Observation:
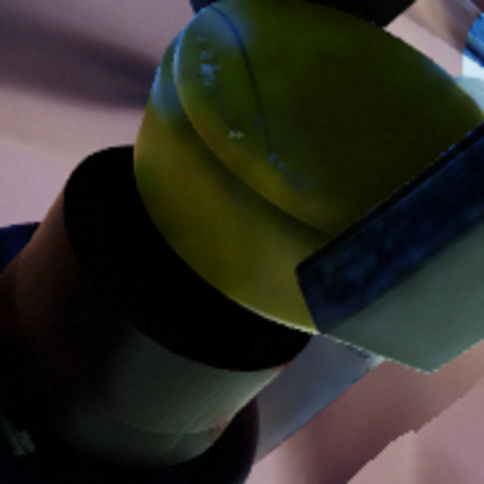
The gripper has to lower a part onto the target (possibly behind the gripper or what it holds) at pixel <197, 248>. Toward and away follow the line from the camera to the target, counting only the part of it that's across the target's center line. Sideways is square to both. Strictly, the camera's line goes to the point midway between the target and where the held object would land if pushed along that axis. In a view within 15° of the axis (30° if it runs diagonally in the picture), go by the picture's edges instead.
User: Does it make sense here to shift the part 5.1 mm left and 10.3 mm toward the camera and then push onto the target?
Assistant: No. Tilt the part's top 8° right and 9° away from the camera, pivoting on its lower end. Then make that move, and guide it straight on.
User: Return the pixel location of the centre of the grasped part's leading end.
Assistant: [302, 193]
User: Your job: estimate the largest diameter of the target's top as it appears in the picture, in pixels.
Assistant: 293 px
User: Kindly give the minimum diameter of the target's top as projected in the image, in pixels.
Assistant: 175 px
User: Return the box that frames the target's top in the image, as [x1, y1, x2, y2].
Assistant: [63, 144, 316, 370]
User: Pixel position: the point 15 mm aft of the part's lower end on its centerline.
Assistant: [360, 92]
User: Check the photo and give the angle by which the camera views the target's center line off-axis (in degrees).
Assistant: 54°
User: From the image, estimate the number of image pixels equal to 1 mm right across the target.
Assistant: 9.2
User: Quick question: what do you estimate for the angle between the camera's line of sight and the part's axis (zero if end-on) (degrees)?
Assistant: 53°
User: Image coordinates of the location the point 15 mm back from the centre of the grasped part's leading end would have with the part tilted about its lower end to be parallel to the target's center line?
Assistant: [381, 96]
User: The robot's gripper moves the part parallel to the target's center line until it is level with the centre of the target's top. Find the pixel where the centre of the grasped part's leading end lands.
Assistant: [265, 237]
